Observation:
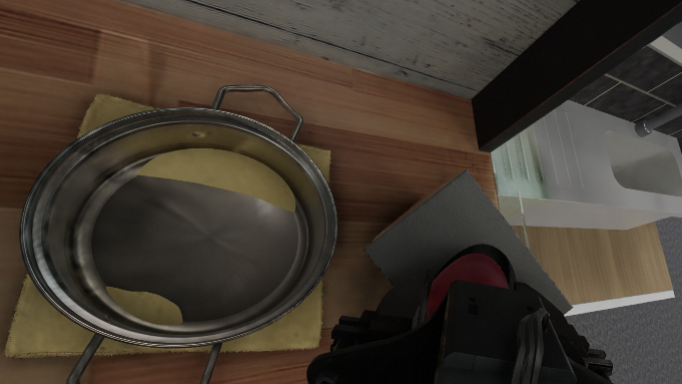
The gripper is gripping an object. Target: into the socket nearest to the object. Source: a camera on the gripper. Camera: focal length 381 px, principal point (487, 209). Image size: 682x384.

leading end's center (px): (470, 295)
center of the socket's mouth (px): (476, 288)
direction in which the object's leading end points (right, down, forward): [-0.08, -0.09, 0.99]
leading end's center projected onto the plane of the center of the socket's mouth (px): (470, 293)
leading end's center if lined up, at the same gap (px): (476, 289)
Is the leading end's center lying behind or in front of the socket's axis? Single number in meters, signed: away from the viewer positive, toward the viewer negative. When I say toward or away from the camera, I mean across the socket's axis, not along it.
0.003
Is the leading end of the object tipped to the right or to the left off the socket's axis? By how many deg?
0°
